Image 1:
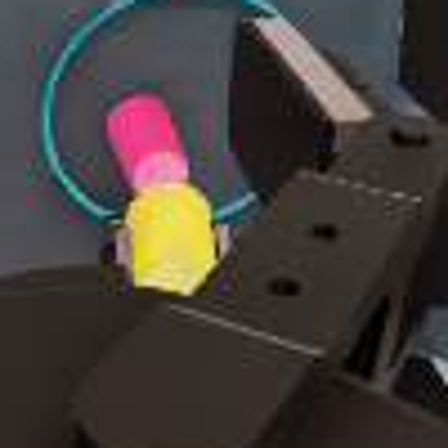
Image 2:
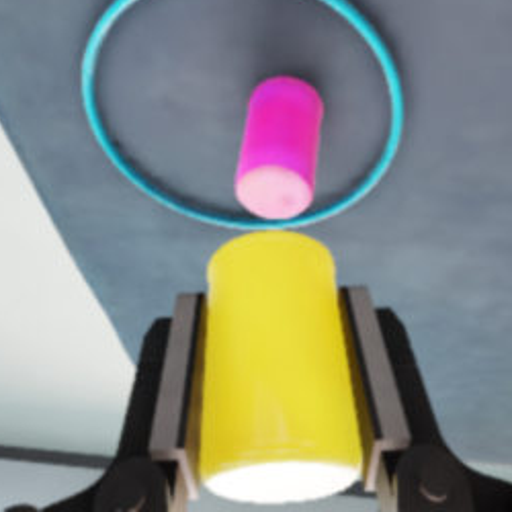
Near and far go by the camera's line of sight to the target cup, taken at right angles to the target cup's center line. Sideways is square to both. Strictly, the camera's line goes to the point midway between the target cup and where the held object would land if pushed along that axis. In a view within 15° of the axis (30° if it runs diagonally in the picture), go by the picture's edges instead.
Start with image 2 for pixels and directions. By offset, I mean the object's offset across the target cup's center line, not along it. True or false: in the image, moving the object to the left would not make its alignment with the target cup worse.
True

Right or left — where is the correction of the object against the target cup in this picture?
Left

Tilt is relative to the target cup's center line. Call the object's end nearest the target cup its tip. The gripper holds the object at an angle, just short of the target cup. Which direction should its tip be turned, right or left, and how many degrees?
Right, 8.5 degrees

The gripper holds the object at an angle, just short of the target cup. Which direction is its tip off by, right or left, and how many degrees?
Left, 8.5 degrees

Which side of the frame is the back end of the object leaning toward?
Right

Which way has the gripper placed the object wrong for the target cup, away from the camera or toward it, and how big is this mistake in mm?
Toward the camera, 2.5 mm.
